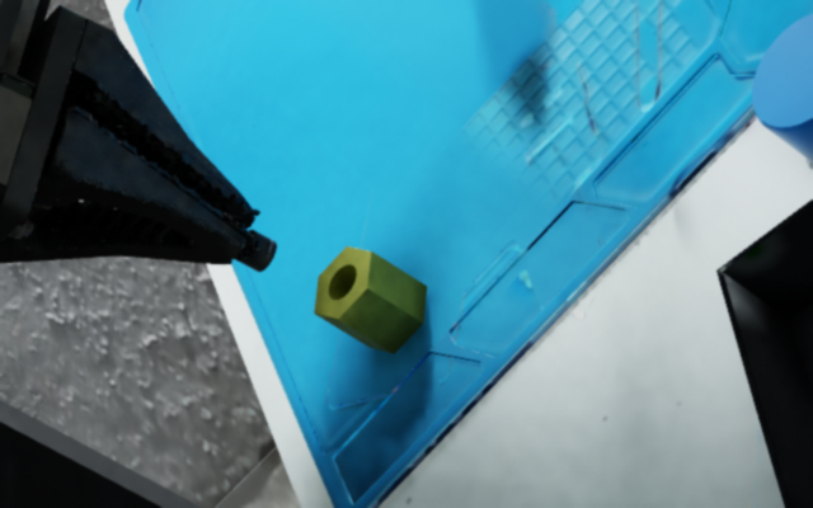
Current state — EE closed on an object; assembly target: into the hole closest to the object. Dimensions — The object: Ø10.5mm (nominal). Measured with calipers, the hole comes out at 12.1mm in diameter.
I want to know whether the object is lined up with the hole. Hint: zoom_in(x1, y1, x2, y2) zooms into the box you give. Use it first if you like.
zoom_in(240, 220, 420, 400)
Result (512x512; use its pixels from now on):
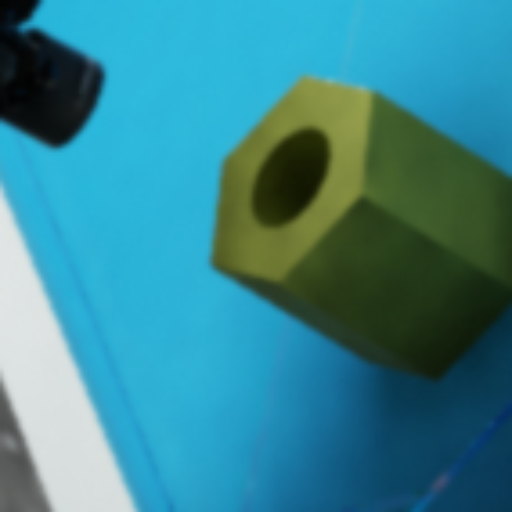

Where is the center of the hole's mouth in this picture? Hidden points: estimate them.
(290, 177)

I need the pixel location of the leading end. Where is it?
(75, 104)

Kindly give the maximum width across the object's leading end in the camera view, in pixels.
99 px

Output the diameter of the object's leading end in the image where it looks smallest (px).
37 px

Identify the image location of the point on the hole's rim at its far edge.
(264, 161)

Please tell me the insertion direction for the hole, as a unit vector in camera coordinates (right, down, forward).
[0.69, 0.44, 0.57]

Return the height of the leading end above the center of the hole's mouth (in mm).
27.9 mm

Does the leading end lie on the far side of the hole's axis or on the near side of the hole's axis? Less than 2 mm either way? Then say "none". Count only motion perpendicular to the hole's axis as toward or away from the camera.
none

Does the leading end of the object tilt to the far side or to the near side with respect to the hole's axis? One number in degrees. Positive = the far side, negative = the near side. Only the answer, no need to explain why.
-10

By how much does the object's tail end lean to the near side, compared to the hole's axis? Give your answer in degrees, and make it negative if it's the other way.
-10

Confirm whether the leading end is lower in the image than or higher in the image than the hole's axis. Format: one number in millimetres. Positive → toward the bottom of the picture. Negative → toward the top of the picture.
5.5

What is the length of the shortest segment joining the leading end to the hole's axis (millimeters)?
5.5 mm
